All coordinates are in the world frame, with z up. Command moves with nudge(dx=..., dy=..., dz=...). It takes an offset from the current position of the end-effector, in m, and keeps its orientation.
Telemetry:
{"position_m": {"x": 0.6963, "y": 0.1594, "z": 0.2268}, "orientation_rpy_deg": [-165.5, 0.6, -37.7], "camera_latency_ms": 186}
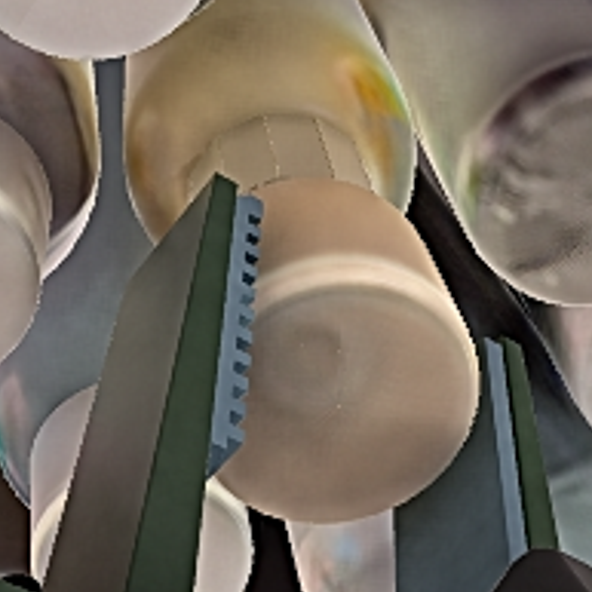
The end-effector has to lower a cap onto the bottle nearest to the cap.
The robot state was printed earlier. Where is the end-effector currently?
{"x": 0.6963, "y": 0.1594, "z": 0.2268}
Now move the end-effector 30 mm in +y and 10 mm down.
nudge(dx=0.0000, dy=0.0300, dz=-0.0100)
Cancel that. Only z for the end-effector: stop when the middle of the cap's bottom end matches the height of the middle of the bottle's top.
nudge(dx=0.0000, dy=0.0000, dz=-0.0162)
